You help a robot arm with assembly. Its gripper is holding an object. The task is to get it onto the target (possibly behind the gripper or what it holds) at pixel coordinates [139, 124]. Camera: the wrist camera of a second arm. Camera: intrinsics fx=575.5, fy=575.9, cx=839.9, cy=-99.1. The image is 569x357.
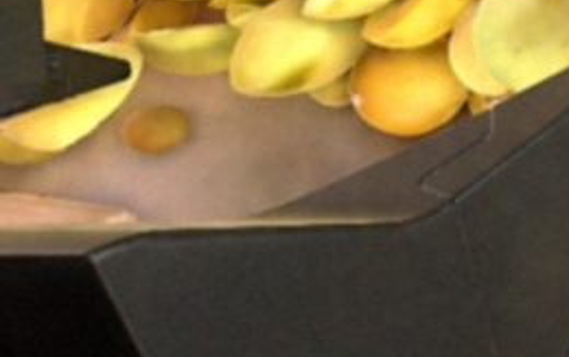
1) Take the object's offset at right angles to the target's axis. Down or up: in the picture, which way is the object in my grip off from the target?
up

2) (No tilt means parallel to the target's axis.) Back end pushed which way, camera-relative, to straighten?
Toward the camera.
